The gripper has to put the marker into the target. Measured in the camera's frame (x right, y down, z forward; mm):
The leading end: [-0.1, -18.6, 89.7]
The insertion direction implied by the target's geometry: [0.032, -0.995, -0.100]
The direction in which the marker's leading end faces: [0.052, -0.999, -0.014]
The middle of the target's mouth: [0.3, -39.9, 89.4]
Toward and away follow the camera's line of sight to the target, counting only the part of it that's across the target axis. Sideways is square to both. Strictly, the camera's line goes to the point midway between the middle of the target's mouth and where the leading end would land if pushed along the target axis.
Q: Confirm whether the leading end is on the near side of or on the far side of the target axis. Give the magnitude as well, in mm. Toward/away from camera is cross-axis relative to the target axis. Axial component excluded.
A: 2 mm to the near side

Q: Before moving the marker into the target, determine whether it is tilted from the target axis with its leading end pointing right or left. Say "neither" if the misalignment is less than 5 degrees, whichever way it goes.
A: neither

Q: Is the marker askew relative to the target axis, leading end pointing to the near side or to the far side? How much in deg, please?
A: 5 degrees to the far side
